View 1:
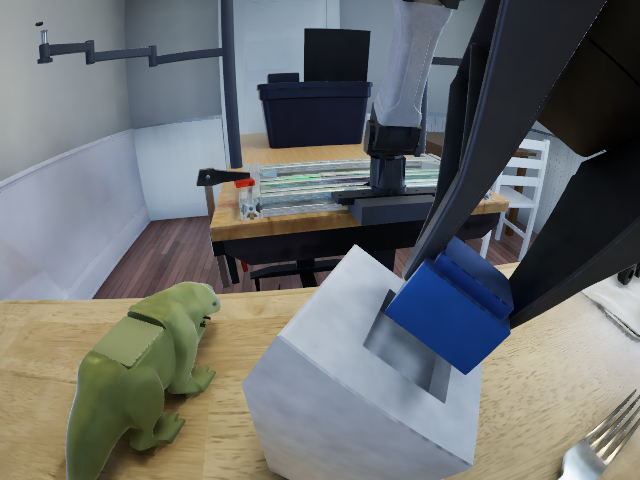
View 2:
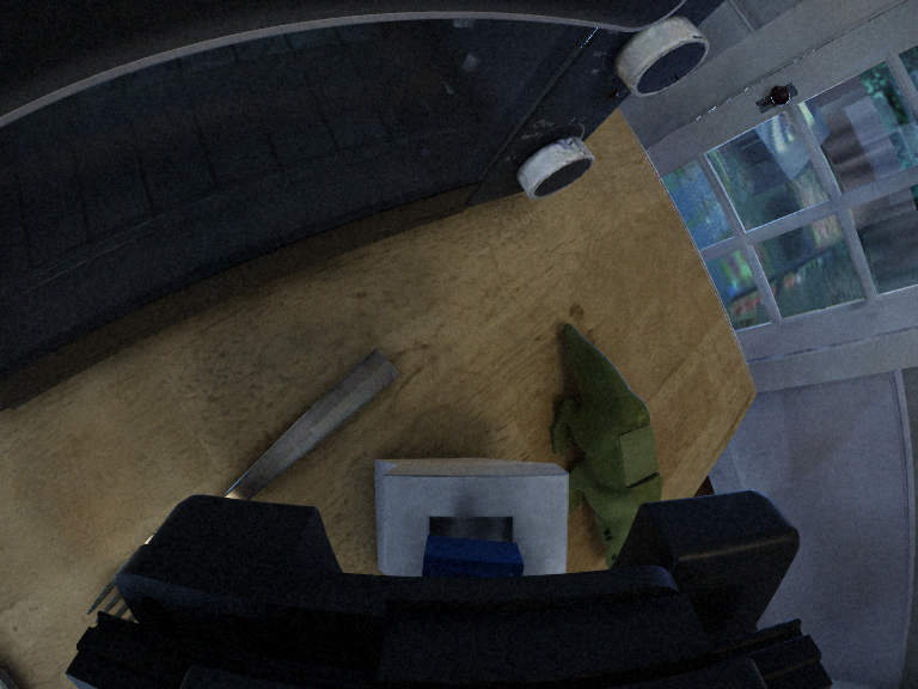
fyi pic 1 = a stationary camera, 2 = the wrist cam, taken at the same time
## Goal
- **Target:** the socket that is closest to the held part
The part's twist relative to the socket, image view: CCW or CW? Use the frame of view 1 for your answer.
CW
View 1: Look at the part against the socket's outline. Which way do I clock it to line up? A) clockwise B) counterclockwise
B
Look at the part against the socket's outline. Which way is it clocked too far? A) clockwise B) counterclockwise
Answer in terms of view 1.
A
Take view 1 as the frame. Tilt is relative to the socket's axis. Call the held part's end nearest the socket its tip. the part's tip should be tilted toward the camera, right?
no
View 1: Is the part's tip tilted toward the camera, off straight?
Yes.
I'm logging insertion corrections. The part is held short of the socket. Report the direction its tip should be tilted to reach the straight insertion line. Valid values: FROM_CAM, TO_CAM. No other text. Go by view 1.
FROM_CAM
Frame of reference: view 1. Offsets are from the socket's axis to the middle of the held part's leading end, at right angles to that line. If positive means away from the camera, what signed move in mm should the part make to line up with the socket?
-5.4 mm
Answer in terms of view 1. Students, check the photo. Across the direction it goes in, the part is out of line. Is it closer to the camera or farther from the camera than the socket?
Farther
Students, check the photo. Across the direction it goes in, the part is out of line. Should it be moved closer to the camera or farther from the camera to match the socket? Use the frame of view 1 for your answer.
Closer
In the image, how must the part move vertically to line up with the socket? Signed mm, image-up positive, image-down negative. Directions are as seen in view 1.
-1.4 mm
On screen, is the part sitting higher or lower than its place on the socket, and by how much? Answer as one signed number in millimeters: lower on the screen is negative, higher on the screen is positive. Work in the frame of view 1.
+1.4 mm
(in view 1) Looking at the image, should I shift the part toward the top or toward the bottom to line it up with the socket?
Shift it toward the bottom of the image.
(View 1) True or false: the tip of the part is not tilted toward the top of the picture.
True
